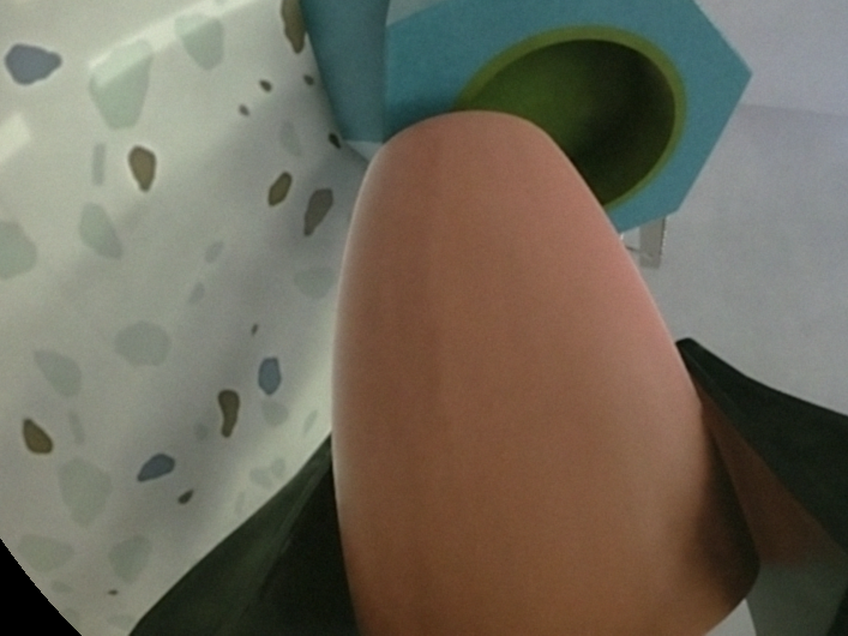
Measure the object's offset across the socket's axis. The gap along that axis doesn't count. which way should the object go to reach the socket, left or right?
right

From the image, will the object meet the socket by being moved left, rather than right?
No

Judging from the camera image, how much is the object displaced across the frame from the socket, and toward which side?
31.6 mm toward the left

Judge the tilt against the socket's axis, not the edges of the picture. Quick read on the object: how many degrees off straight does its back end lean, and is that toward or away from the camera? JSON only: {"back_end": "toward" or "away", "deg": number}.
{"back_end": "away", "deg": 11}

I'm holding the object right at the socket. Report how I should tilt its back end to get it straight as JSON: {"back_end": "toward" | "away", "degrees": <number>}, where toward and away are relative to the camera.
{"back_end": "toward", "degrees": 11}

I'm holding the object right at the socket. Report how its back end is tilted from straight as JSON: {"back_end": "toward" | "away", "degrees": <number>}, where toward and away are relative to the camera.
{"back_end": "away", "degrees": 11}
